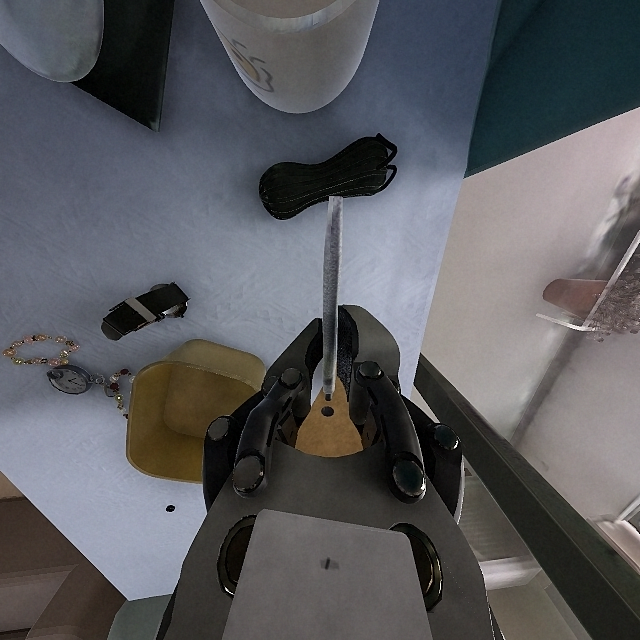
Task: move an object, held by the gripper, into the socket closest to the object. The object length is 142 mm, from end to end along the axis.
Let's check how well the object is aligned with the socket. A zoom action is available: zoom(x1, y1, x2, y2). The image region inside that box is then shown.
zoom(270, 350, 370, 450)
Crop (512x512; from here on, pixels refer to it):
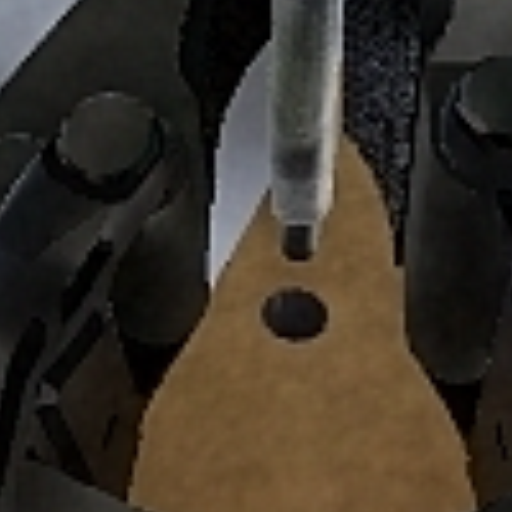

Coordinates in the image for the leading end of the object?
[298, 246]

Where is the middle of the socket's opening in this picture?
[295, 314]

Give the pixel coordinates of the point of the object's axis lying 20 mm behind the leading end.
[301, 160]

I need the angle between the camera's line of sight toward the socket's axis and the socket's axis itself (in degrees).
44

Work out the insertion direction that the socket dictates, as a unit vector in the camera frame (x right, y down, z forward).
[-0.04, 0.92, 0.38]

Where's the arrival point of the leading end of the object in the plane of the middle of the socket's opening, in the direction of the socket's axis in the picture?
[295, 296]

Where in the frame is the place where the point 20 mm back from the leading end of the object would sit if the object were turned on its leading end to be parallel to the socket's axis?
[306, 145]

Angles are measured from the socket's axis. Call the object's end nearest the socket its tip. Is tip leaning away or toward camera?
away

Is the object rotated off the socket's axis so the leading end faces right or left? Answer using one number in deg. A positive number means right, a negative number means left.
+1

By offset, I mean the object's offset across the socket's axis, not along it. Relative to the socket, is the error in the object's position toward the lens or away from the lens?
Away from the lens
